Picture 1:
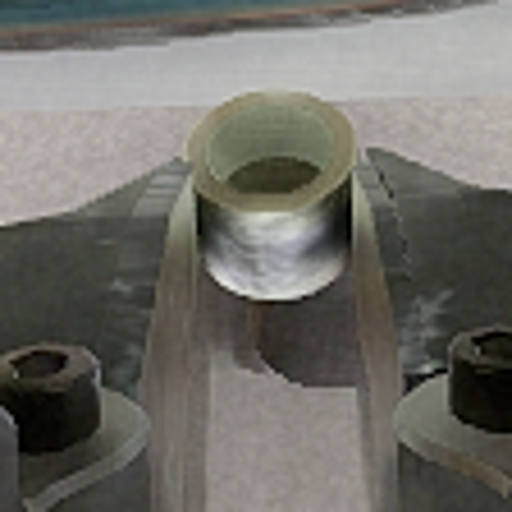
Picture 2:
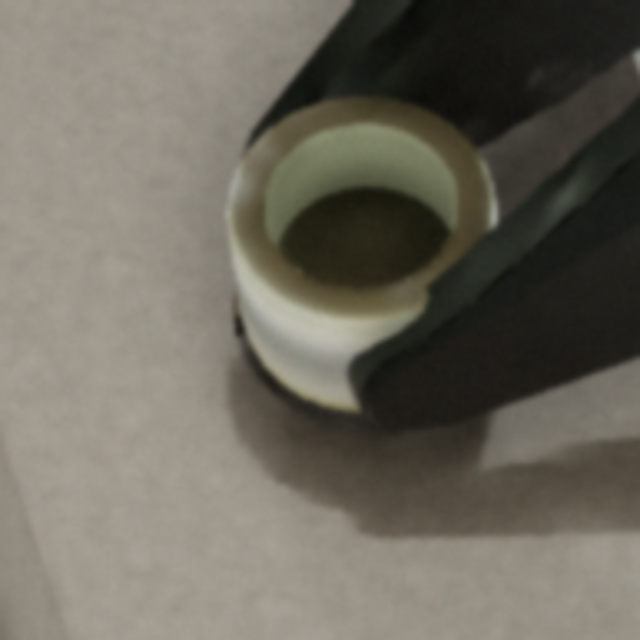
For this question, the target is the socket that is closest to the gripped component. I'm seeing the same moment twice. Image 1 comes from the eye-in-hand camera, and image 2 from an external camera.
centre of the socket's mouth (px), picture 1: [332, 306]
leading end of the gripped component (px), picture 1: [280, 245]
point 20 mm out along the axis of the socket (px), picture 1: [308, 180]
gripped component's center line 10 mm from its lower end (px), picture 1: [271, 161]
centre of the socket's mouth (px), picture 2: [365, 319]
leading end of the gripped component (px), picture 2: [371, 316]
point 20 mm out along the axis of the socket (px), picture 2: [419, 123]
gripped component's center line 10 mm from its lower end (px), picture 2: [362, 221]
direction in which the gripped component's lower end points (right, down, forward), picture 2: [-0.02, 0.45, 0.89]
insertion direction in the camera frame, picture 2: [-0.22, 0.47, 0.85]
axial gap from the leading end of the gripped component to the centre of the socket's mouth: 7.1 mm
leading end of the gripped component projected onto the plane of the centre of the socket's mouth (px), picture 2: [352, 383]
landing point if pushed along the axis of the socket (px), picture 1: [289, 286]
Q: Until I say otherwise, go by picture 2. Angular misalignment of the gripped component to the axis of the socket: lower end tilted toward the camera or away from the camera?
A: away
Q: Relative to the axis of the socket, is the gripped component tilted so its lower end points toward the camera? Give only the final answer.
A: no
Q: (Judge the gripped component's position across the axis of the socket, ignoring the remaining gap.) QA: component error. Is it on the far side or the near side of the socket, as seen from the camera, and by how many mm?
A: Near side, 4.5 mm
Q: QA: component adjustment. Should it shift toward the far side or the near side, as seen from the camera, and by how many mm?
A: Far side, 4.5 mm
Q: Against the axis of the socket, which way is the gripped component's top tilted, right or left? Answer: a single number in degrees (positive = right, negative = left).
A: -11
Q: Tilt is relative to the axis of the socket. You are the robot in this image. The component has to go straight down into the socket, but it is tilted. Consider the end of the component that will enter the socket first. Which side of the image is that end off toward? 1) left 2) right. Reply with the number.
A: 2
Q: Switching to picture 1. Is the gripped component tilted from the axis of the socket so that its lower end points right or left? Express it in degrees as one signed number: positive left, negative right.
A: 4
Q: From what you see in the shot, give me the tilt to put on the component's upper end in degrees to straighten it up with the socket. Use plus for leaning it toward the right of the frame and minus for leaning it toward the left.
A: -4°
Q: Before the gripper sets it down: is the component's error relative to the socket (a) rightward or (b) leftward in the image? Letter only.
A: b
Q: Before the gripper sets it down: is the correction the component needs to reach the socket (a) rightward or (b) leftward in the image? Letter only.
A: a
